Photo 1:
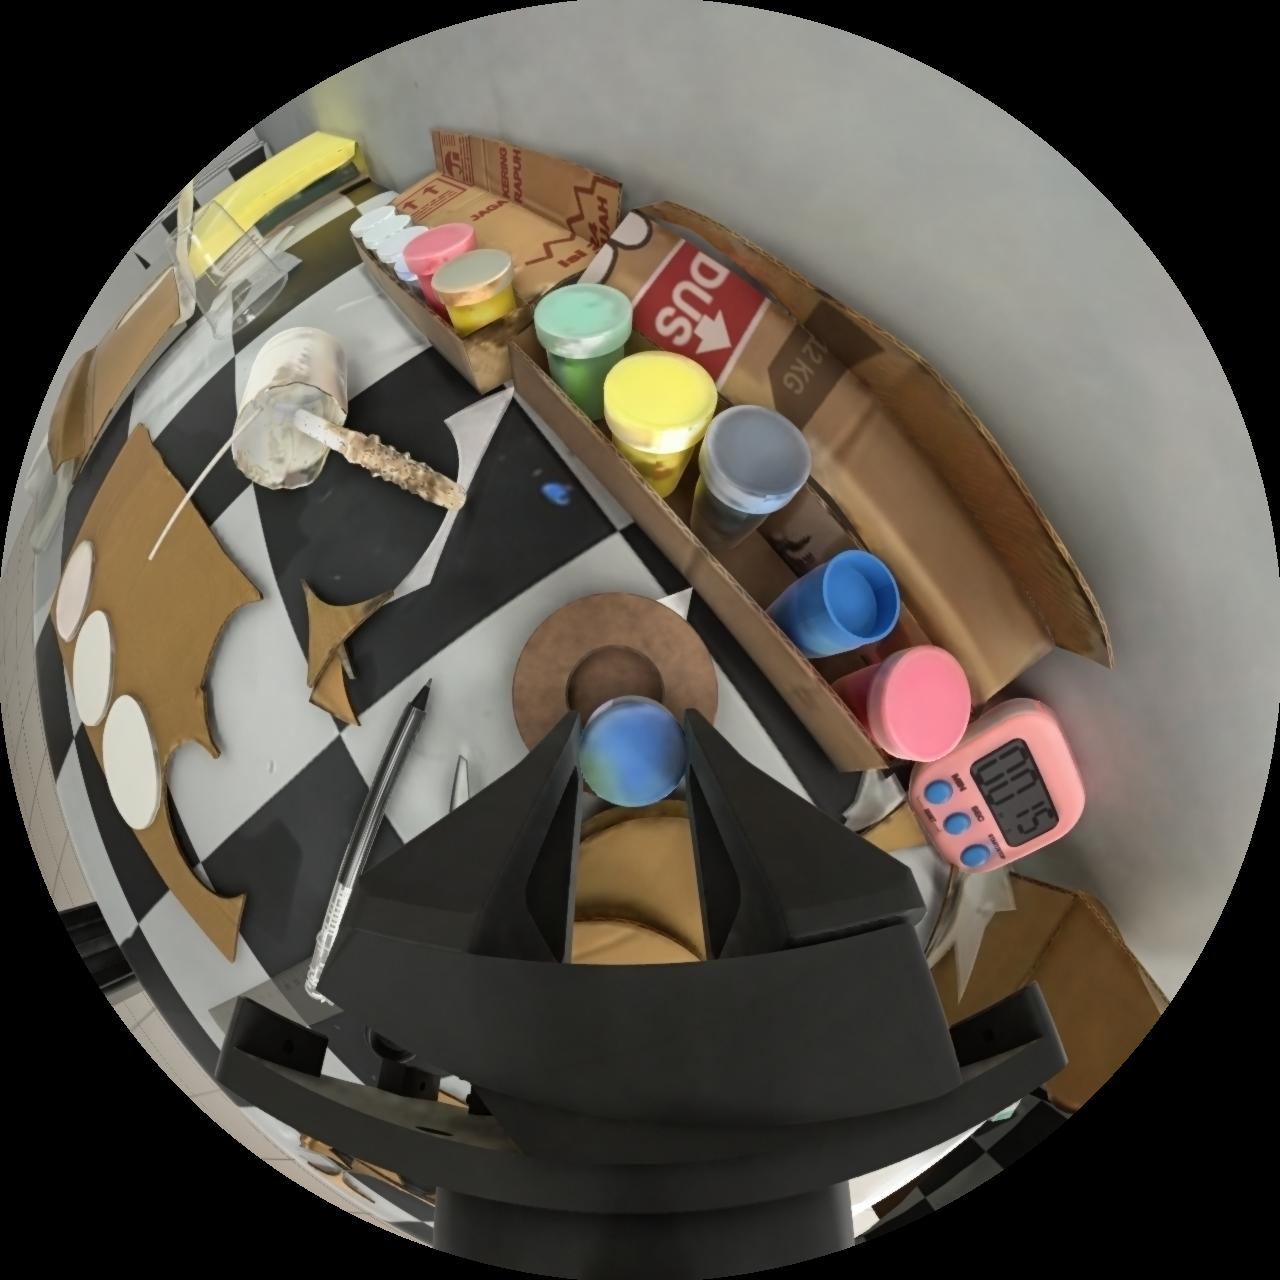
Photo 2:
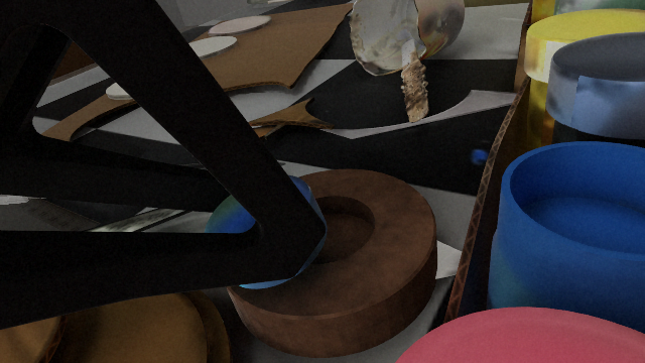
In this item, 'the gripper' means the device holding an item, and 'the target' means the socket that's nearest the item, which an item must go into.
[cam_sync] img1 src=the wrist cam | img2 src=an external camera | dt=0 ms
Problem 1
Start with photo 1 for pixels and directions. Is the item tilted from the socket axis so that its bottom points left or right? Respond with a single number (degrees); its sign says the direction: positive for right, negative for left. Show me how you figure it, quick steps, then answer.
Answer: Bottom at (632, 745)
10 mm back along its center line: (633, 754)
If it were straight, that would be at (633, 748)
The difference has a component of 0.1 px left
At about 3.86 px/mm, that's 0.1 / 3.86 = 0.0 mm
Its top leans asin(0.0 / 10) = 0° that way
Answer: 0
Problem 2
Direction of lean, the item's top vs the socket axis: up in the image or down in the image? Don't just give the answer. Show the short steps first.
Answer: Bottom at (632, 745)
10 mm back along its center line: (633, 754)
If it were straight, that would be at (633, 748)
The difference has a component of 6.3 px down in the image
At about 3.8 px/mm, that's 6.3 / 3.8 = 1.7 mm
Its top leans asin(1.7 / 10) = 10° that way, so its bottom points up in the image
Answer: Down
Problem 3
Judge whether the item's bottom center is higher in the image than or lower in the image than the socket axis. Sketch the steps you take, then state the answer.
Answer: Bottom at (632, 745), socket at (615, 694)
Gap along the axis ≈ 4.6 mm
Pushed straight in, it lands at (631, 744)
Its miss has a component of 49.7 px down in the image
Scale that way ≈ 3.41 px/mm
Offset = 49.7 / 3.41 = 14.6 mm
Answer: Lower
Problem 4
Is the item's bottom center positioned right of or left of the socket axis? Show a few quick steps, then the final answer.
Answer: Bottom at (632, 745), socket at (615, 694)
Gap along the axis ≈ 4.6 mm
Pushed straight in, it lands at (631, 744)
Its miss has a component of 16.4 px right
Scale that way ≈ 3.43 px/mm
Offset = 16.4 / 3.43 = 4.8 mm
Answer: Right
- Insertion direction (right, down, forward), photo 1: [-0.06, 0.15, 0.99]
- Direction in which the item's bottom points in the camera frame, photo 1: [-0.05, -0.01, 1.00]
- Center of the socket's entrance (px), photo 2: (323, 226)
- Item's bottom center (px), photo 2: (275, 243)
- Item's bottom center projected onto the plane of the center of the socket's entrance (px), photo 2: (280, 256)
